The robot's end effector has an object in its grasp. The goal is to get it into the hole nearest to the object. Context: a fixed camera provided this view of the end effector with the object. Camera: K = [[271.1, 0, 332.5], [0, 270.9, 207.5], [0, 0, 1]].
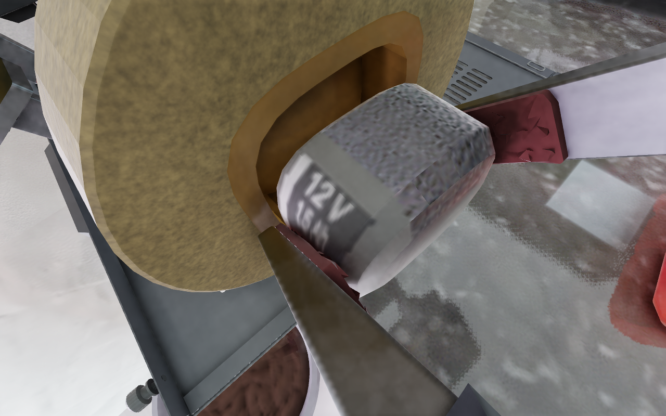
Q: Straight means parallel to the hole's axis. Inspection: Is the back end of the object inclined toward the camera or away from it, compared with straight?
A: The back end is inclined 2.0° toward the camera.
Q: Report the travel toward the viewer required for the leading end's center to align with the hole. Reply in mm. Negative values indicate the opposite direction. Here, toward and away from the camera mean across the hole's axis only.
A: 3.4
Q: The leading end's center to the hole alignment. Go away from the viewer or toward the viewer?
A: Toward
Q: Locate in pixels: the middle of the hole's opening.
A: [341, 150]
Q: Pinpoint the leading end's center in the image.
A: [350, 169]
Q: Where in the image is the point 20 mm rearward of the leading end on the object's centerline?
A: [397, 212]
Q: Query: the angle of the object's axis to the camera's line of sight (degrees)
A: 63.2
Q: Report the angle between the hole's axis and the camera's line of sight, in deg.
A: 61.1
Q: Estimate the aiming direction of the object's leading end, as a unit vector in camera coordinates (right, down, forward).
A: [-0.63, -0.66, 0.41]
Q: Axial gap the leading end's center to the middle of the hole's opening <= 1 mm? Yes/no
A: No
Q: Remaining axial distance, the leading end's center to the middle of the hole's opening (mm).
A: 5.1 mm
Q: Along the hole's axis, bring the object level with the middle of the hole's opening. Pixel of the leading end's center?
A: [339, 160]
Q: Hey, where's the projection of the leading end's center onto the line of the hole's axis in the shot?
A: [353, 159]
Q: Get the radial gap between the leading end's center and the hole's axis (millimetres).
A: 4.5
